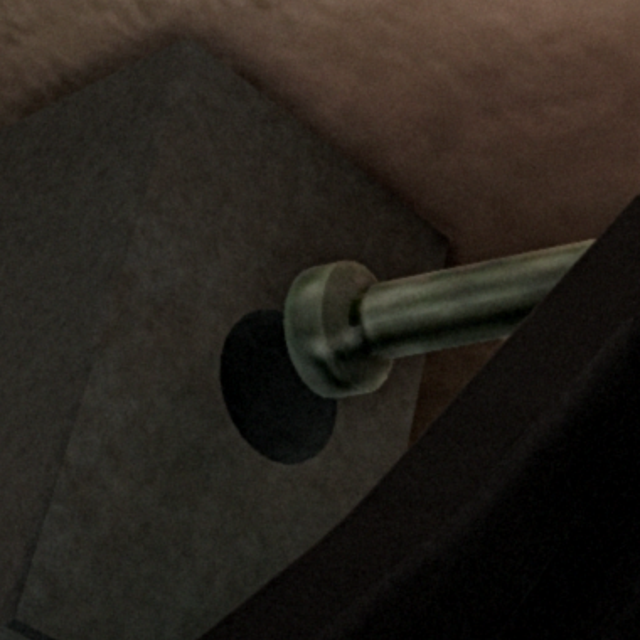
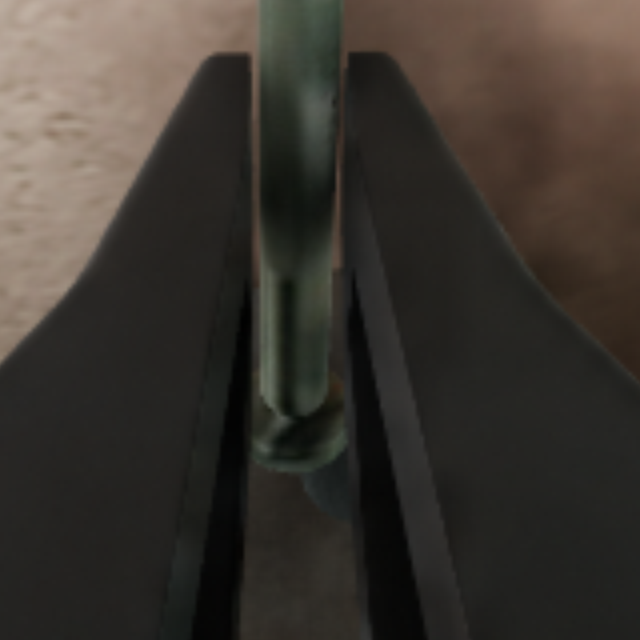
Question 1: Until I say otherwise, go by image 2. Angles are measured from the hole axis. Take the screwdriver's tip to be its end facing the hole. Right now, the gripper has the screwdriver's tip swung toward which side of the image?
Left

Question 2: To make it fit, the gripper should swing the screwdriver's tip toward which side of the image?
Right

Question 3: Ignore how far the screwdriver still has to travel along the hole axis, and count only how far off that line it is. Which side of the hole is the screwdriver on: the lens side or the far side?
the lens side

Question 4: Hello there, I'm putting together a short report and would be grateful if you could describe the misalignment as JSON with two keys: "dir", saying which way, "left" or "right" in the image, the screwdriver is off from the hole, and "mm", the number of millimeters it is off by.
{"dir": "left", "mm": 5.7}

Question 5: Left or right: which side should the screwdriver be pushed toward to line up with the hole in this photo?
right
